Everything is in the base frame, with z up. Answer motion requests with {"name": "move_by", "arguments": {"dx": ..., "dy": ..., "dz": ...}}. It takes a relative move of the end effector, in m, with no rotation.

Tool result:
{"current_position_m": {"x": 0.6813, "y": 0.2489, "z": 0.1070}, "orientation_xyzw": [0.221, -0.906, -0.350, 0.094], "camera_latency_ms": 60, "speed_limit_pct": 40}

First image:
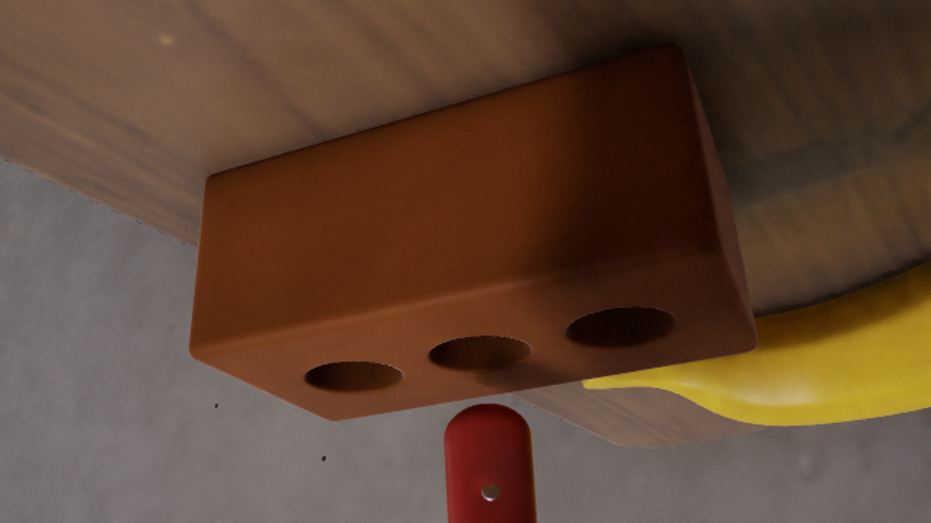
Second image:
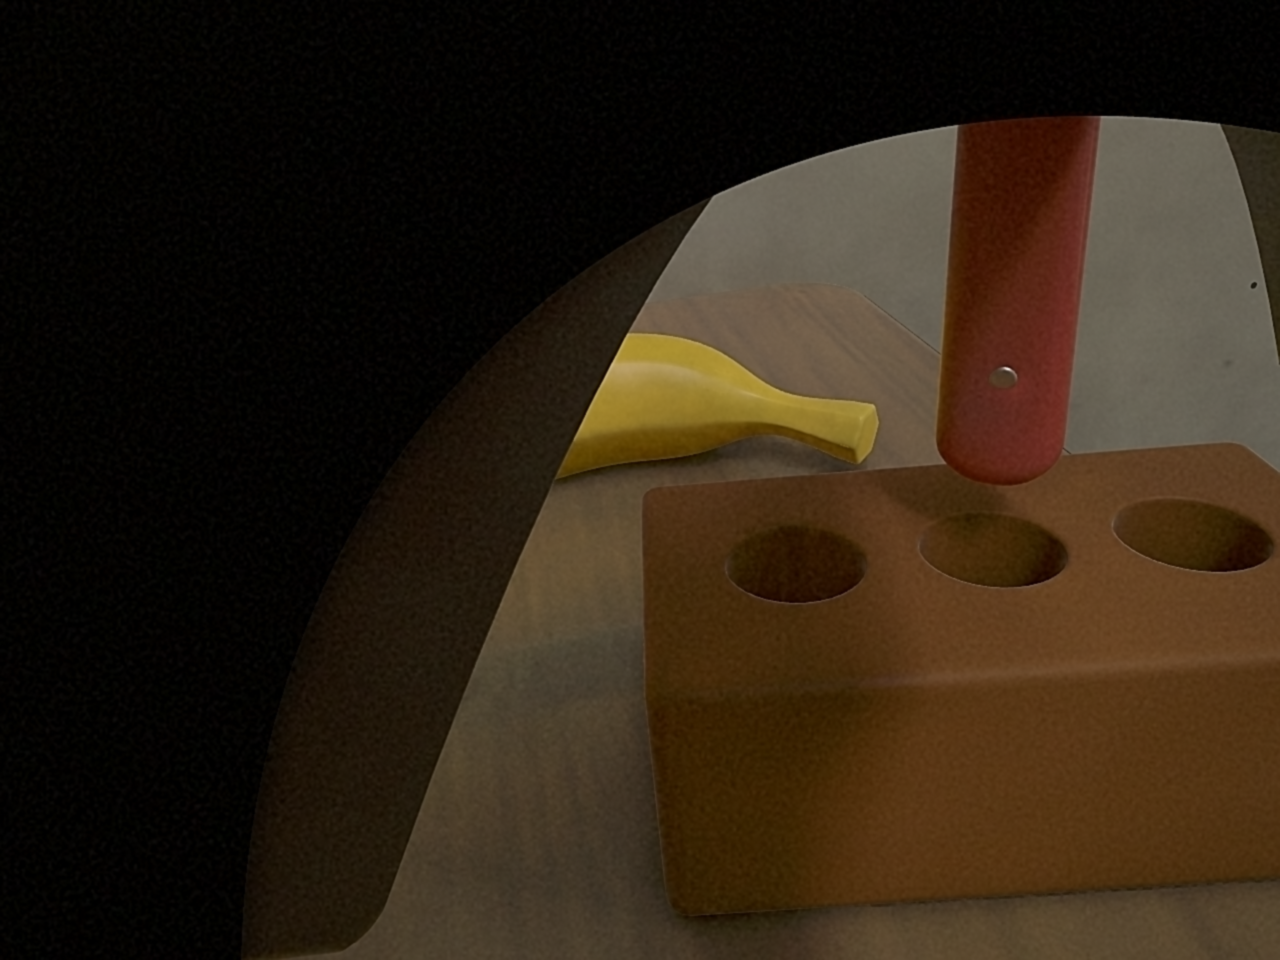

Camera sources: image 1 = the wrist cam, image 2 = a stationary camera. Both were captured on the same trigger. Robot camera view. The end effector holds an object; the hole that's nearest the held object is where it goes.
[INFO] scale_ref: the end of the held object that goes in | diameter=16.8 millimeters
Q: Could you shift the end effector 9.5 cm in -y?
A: {"name": "move_by", "arguments": {"dx": 0.0000, "dy": -0.0950, "dz": 0.0000}}

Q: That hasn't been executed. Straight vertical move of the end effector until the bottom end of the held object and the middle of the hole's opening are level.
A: {"name": "move_by", "arguments": {"dx": 0.0000, "dy": 0.0000, "dz": -0.0097}}
